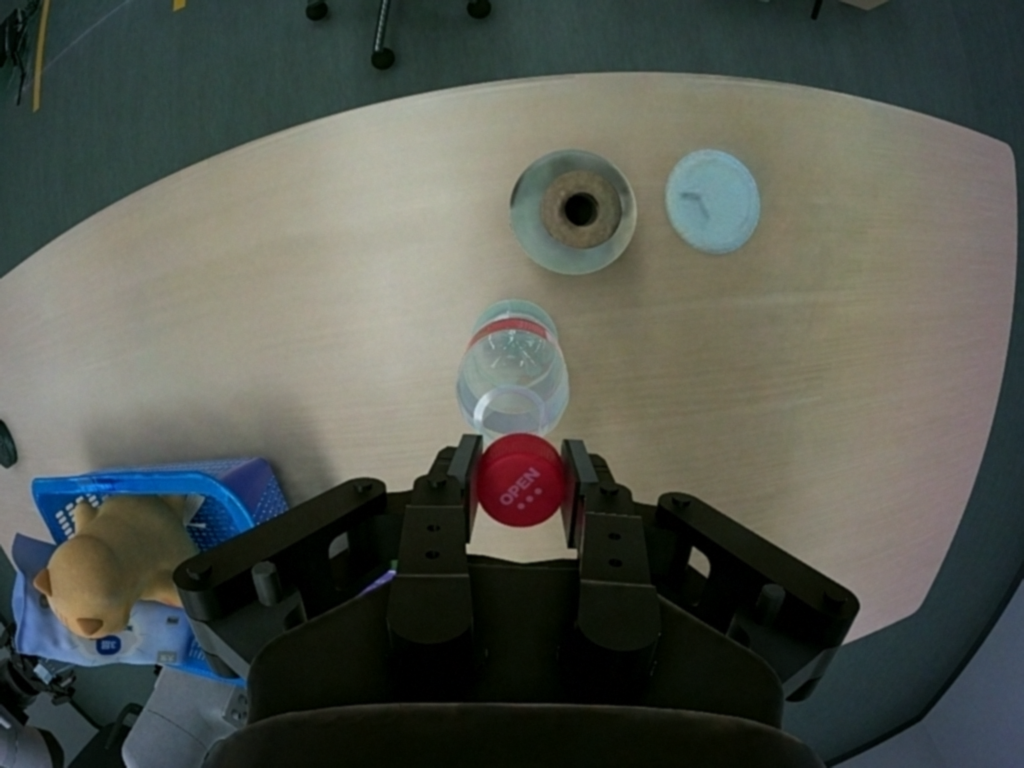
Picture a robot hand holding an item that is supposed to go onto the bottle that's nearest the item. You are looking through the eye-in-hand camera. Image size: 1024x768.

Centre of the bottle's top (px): (511, 420)
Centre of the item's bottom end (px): (521, 471)
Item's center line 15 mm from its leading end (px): (520, 493)
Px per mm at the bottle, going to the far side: 2.1
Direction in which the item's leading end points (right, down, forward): [0.03, -0.29, 0.96]
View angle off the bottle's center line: 24.8°
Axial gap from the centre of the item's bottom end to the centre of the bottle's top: 40.5 mm
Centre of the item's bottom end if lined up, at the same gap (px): (509, 469)
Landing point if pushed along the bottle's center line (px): (520, 421)
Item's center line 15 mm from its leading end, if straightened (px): (521, 495)
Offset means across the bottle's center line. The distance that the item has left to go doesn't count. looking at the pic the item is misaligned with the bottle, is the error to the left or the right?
to the right
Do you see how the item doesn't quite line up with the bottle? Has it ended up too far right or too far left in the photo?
It's ended up too far right.
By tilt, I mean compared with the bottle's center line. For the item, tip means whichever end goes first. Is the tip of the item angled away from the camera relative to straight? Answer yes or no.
yes
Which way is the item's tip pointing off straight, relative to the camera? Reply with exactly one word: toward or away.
away
